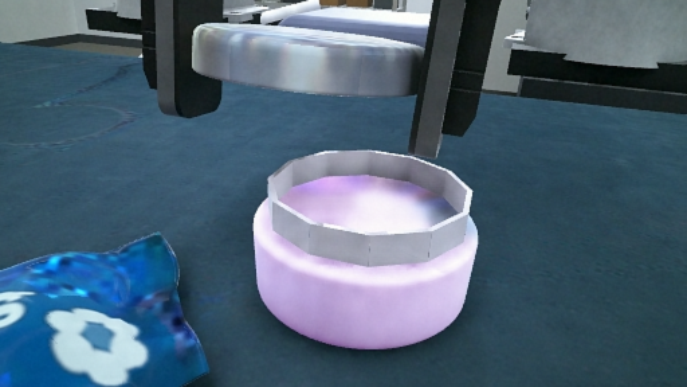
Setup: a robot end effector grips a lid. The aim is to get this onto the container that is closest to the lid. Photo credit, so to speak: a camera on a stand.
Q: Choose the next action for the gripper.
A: Swing the lid's top 3° to the left and 5° toward the viewer, pivoting on its leading end. Shift the lid 16.9 mm to the right and 10.9 mm toward the viewer. Then push it straight on.
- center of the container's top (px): (369, 184)
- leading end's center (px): (310, 77)
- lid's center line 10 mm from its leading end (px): (314, 37)
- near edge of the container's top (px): (374, 234)
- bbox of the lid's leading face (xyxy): [192, 62, 422, 98]
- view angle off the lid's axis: 84°
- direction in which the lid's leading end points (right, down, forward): [-0.10, 0.94, 0.33]
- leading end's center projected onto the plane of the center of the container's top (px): (309, 166)
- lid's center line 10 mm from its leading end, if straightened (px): (311, 38)
